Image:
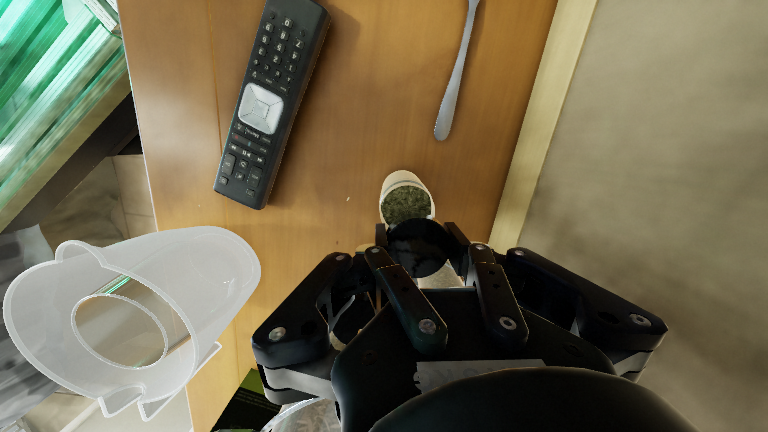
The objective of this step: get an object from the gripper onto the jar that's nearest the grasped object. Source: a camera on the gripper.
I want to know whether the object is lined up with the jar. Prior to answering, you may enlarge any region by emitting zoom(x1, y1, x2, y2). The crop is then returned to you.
zoom(310, 130, 490, 310)
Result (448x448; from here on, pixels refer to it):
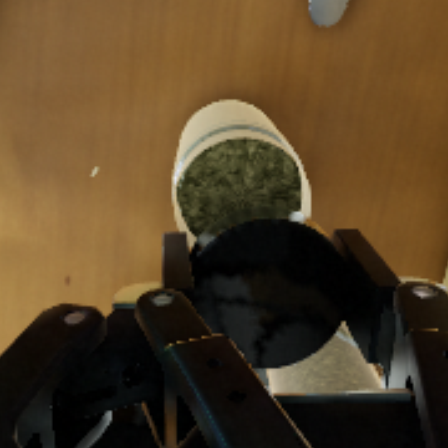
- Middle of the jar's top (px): (240, 198)
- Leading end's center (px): (261, 279)
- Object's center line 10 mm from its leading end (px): (266, 294)
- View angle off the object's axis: 26°
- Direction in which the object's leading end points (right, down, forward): [-0.02, -0.30, 0.95]
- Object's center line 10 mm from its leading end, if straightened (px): (264, 293)
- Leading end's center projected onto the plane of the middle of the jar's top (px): (257, 263)
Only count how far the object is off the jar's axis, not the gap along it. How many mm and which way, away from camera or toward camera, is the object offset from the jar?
22 mm away from the camera.
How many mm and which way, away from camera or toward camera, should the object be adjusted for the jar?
22 mm toward the camera.
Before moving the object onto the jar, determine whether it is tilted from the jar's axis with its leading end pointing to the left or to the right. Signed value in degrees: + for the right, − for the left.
-3
